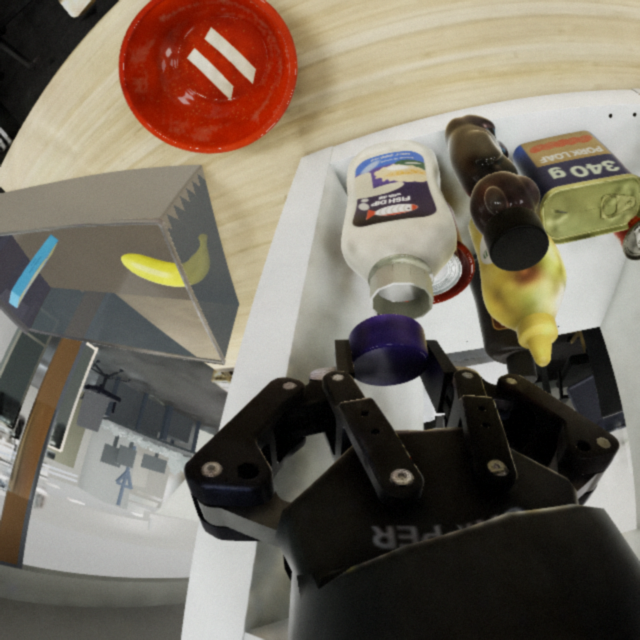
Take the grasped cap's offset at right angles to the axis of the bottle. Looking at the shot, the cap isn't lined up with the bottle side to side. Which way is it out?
Left
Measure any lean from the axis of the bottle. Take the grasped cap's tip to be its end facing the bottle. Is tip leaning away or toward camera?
away
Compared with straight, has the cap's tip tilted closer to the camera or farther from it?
Farther from the camera.
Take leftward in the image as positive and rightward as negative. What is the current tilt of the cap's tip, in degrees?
6°
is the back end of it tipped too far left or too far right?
right
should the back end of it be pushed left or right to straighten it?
left
